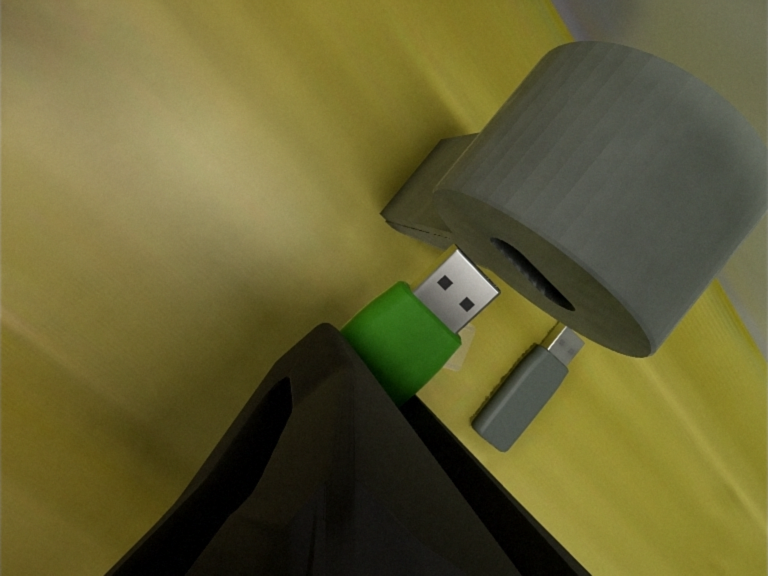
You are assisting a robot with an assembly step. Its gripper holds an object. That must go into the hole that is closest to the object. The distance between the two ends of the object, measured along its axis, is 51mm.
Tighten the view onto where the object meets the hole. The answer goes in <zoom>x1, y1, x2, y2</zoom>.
<zoom>280, 150, 640, 510</zoom>
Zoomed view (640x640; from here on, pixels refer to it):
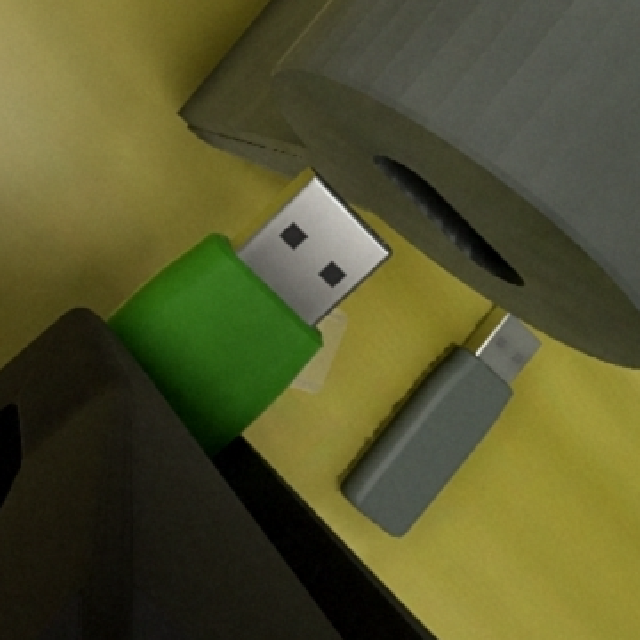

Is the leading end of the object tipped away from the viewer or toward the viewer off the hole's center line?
Toward

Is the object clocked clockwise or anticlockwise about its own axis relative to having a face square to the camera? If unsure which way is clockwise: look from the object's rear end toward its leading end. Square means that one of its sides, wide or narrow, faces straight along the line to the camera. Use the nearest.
Clockwise

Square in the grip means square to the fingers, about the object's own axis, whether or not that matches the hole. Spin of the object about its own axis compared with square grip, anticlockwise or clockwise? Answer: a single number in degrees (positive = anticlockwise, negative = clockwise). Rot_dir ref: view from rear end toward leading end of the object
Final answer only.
9

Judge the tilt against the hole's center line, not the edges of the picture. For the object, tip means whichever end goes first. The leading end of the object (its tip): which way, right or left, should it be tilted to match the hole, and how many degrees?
Left, 8°

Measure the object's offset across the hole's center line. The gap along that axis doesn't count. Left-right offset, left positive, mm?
8.4 mm

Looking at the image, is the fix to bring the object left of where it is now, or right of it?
The fix is to bring it right.
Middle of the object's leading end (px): (352,208)
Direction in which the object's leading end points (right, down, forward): [0.71, -0.68, -0.17]
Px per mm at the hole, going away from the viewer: 2.2
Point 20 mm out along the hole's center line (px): (325,375)
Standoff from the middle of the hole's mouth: 5.1 mm
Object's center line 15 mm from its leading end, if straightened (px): (259,322)
